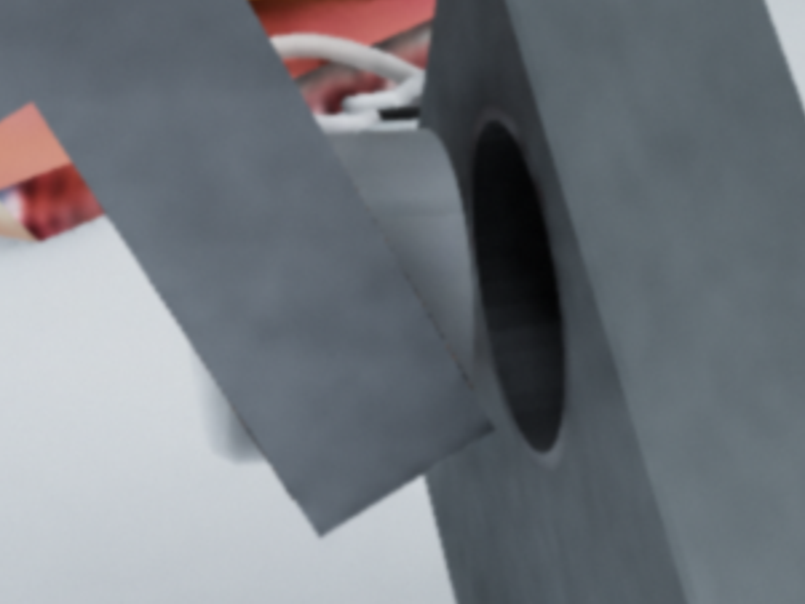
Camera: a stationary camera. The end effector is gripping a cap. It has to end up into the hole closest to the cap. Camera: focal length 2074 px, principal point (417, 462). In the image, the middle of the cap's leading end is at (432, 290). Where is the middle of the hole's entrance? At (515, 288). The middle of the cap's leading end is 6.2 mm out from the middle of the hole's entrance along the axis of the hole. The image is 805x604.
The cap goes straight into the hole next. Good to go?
Not yet. Tilt the cap's tail end 5° down in the image and 3° farther from the camera, pivoting on its leading end. Move the cap 1 mm down in the image and 3 mm closer to the camera. Then guide it straight in.

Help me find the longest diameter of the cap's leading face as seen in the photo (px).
321

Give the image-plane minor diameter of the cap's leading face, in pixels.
75

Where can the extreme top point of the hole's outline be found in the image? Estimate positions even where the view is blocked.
(489, 120)

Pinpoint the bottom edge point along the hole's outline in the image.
(541, 453)

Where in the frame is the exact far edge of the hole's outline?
(480, 293)

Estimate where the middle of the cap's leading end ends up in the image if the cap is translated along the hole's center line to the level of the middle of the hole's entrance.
(505, 278)

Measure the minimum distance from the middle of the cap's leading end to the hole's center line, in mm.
3
